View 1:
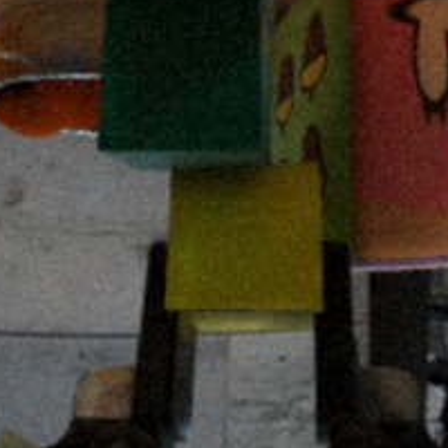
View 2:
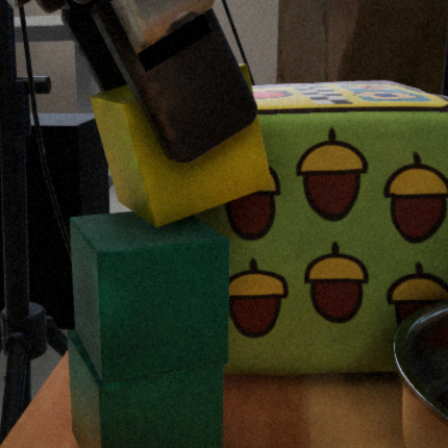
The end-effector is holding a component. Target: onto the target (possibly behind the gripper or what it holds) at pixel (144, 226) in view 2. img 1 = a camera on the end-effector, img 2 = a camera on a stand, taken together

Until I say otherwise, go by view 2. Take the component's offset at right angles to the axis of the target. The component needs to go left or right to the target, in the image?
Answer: Left

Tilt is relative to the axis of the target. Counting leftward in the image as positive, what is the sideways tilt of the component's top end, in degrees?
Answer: 13.0°

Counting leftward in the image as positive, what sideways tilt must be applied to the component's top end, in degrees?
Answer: -13.0°

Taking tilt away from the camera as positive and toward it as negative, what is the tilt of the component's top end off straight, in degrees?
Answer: -3.6°

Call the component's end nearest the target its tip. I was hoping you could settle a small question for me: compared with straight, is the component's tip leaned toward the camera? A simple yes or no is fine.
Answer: No

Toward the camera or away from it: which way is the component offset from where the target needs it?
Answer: Away

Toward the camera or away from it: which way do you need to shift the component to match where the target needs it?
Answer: Toward
